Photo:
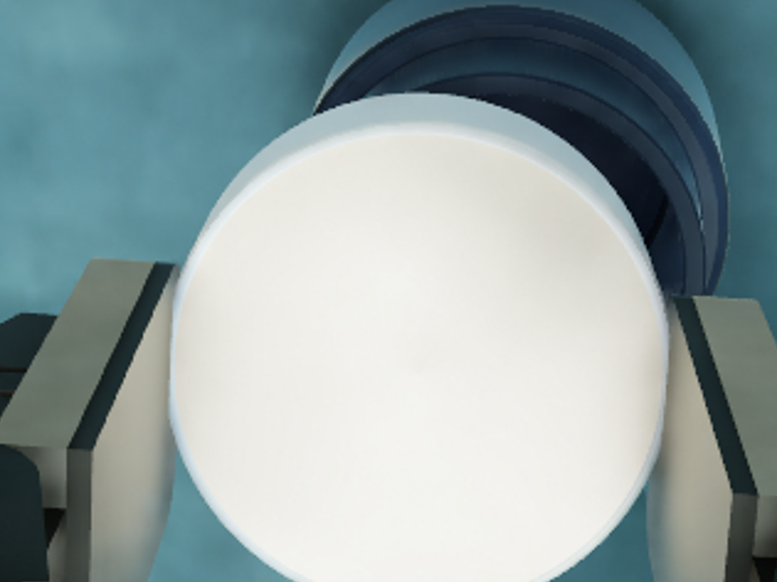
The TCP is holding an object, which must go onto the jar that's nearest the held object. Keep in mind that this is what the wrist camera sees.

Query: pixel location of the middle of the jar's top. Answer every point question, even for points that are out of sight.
[500, 267]
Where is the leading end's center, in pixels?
[420, 326]
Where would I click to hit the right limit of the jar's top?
[705, 302]
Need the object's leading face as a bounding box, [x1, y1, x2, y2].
[183, 93, 658, 552]
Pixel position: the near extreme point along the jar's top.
[533, 74]
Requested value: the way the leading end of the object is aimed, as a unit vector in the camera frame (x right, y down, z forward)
[0.05, -0.14, 0.99]
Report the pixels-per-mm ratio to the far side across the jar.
10.5
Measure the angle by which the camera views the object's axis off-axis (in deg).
17
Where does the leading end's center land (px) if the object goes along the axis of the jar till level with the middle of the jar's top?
[430, 277]
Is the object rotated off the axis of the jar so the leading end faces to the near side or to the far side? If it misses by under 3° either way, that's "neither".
far side
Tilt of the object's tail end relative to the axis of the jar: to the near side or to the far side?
near side
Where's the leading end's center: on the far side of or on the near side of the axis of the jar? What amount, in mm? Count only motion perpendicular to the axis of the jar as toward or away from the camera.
2.1 mm to the far side
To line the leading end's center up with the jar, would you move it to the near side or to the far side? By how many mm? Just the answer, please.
2.1 mm to the near side
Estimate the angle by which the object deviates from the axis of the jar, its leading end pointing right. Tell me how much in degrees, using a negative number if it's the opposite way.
-3
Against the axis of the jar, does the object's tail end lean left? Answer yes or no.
no
